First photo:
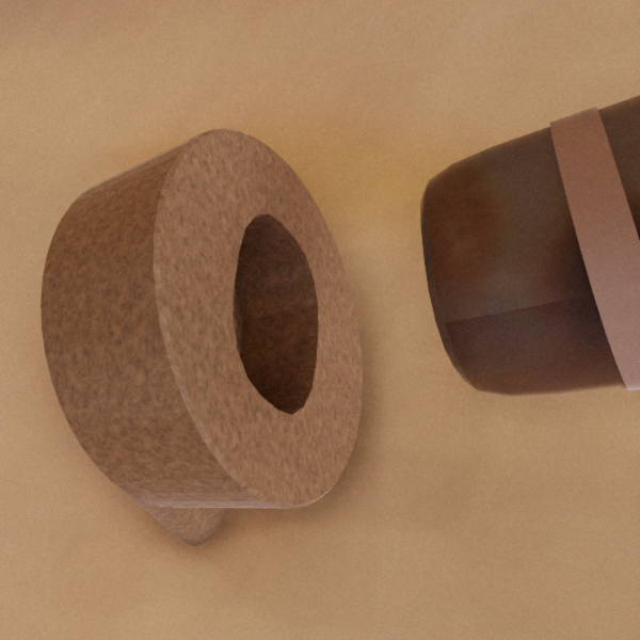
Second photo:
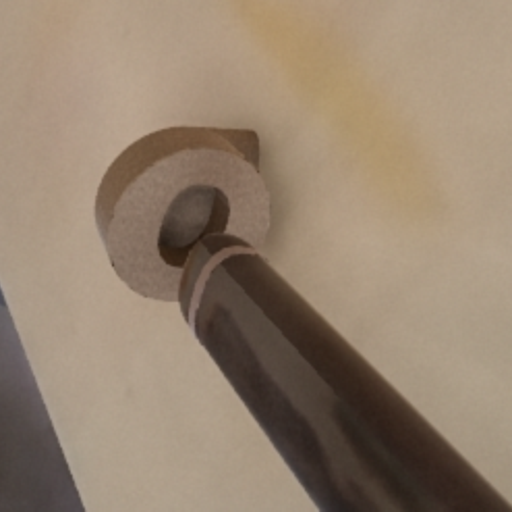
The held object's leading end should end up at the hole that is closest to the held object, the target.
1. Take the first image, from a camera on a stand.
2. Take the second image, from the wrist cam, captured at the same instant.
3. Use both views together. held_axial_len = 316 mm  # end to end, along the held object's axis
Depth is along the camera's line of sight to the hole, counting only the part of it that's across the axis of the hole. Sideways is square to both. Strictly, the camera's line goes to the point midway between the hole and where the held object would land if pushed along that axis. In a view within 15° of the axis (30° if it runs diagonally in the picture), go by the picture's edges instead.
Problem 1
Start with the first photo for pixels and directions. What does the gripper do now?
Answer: Swing the held object's rear end 3 degrees nearer to the camera, pivoting on its leading end. Move the held object 1.5 mm toward the top of the picture and 4.2 mm further from the camera. Then slide it straight in.
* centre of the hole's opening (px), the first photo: [279, 310]
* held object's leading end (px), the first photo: [447, 284]
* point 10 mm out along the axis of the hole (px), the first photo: [339, 297]
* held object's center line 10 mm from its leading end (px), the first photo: [539, 262]
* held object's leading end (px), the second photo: [209, 272]
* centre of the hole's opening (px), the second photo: [194, 227]
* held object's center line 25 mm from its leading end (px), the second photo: [242, 311]
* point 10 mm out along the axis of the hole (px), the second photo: [203, 240]
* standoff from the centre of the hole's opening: 25.9 mm
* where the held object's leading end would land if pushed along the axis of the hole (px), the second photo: [185, 235]
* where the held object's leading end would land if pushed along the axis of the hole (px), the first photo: [269, 322]
